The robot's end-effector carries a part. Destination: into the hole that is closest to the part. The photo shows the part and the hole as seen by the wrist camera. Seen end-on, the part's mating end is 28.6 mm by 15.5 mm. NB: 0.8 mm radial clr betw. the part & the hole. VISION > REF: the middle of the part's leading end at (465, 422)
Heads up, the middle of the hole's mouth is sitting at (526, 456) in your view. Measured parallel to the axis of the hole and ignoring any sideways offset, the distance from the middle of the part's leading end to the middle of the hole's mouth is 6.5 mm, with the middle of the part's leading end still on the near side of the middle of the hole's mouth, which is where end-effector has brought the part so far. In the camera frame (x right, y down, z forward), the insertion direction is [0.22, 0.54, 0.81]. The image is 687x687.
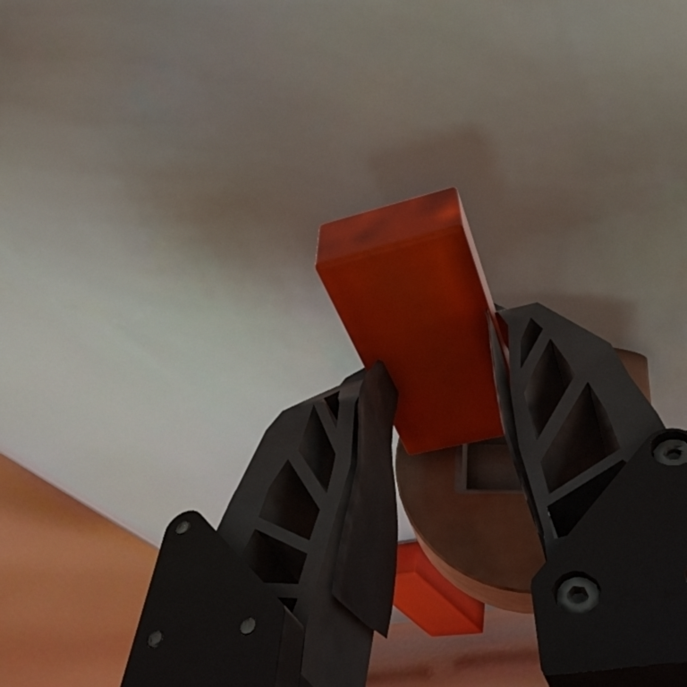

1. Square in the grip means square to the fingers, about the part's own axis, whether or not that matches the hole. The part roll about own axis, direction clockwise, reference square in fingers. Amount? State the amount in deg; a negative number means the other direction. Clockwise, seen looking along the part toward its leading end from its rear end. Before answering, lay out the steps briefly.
Across its leading end, its midline runs from (408, 434) to (524, 409)
Square in the fingers, that would run from (408, 432) to (525, 411)
So it's rolled about 3° anticlockwise
Answer: -3

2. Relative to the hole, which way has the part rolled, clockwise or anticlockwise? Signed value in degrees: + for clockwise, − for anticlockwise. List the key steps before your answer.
Across its leading end, its midline runs from (408, 434) to (524, 409)
Matched to the hole, that would run from (408, 427) to (525, 416)
So it's rolled about 9° anticlockwise
Answer: -9

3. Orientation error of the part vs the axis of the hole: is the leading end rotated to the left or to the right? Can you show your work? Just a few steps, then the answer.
Leading end at (465, 422)
50 mm back along its center line: (403, 259)
If it were straight, that would be at (441, 300)
The difference has a component of 36.3 px to the left
At about 5.26 px/mm, that's 36.3 / 5.26 = 6.9 mm
Its rear end leans asin(6.9 / 50) = 8° that way, so its leading end points to the right
Answer: right

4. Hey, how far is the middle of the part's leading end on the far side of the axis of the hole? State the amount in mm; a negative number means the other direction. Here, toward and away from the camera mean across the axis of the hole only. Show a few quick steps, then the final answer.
Leading end at (465, 422), hole at (526, 456)
Gap along the axis ≈ 6.5 mm
Pushed straight in, it lands at (467, 433)
Its miss has a component of 28.5 px further from the camera
Scale that way ≈ 3.8 px/mm
Offset = 28.5 / 3.8 = 7.5 mm
Answer: +7.5

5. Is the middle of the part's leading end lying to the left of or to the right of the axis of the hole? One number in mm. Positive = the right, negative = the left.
-13.2

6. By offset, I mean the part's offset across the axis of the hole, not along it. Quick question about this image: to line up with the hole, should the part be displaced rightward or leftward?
It should be displaced rightward.

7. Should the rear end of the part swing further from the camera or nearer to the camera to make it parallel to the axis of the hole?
nearer

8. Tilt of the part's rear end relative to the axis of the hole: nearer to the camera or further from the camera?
further
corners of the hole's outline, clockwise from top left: (463, 424), (591, 424), (596, 492), (461, 489)
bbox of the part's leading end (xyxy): [407, 386, 530, 459]
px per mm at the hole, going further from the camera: 3.9
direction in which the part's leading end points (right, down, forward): [0.35, 0.71, 0.62]
